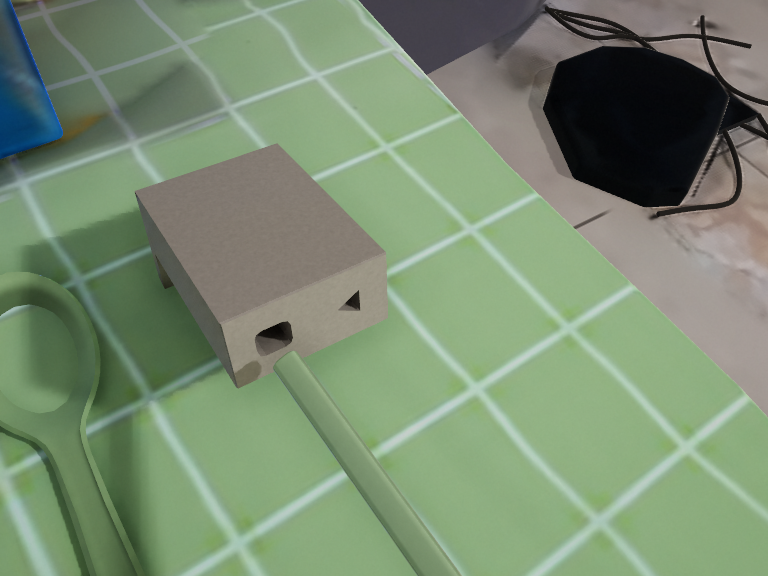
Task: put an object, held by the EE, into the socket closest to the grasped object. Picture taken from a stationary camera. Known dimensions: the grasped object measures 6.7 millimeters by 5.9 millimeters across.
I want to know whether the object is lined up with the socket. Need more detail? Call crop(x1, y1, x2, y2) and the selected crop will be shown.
crop(220, 290, 390, 460)
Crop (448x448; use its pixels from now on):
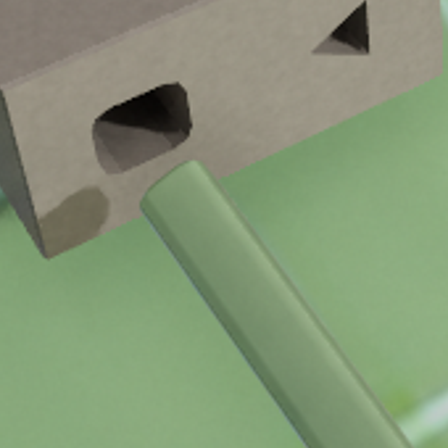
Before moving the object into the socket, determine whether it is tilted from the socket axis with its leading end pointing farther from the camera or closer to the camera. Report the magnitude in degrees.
1° farther
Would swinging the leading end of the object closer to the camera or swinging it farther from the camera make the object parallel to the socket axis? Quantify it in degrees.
1° closer
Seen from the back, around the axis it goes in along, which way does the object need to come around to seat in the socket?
Clockwise
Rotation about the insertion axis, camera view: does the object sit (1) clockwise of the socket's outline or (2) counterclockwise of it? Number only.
2
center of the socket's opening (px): (142, 129)
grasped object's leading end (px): (174, 188)
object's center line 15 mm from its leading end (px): (257, 303)
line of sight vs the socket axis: 49°
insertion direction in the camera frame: [-0.53, -0.57, 0.62]
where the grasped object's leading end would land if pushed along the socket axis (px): (135, 133)
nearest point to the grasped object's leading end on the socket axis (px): (181, 184)
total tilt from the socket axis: 1°
